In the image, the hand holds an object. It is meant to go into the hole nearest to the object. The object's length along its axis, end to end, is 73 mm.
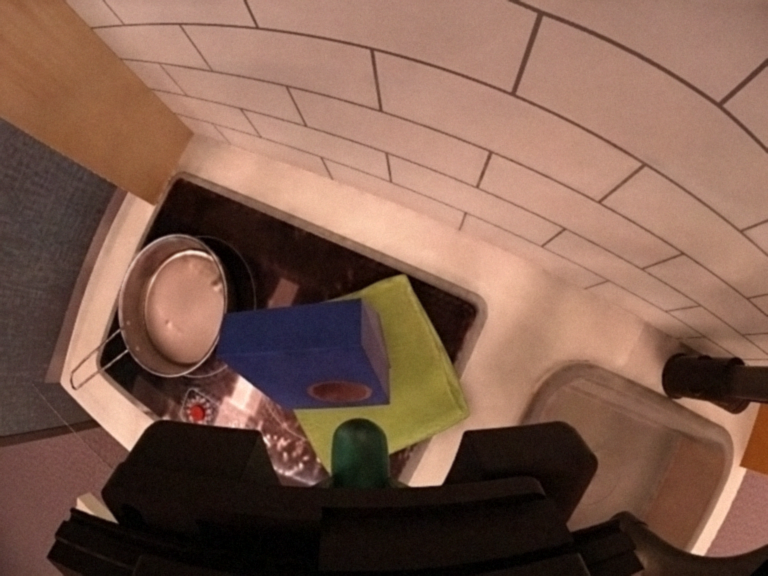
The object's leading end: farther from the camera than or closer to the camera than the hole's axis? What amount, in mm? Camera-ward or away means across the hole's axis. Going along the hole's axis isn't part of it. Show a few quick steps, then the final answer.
Leading end at (359, 418), hole at (339, 392)
Gap along the axis ≈ 14.3 mm
Pushed straight in, it lands at (359, 390)
Its miss has a component of 2.0 px closer to the camera
Scale that way ≈ 0.67 px/mm
Offset = 2.0 / 0.67 = 3.0 mm
=> 3.0 mm closer

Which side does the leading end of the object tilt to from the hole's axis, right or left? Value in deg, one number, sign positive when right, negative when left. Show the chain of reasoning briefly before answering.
Leading end at (359, 418)
30 mm back along its center line: (359, 481)
If it were straight, that would be at (359, 481)
The difference has a component of 0.9 px left
At about 2.24 px/mm, that's 0.9 / 2.24 = 0.4 mm
Its tail end leans asin(0.4 / 30) = 1° that way, so its leading end points right
=> 1
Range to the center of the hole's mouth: 18.1 cm
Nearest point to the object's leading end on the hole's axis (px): (339, 420)
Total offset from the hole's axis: 10.0 mm
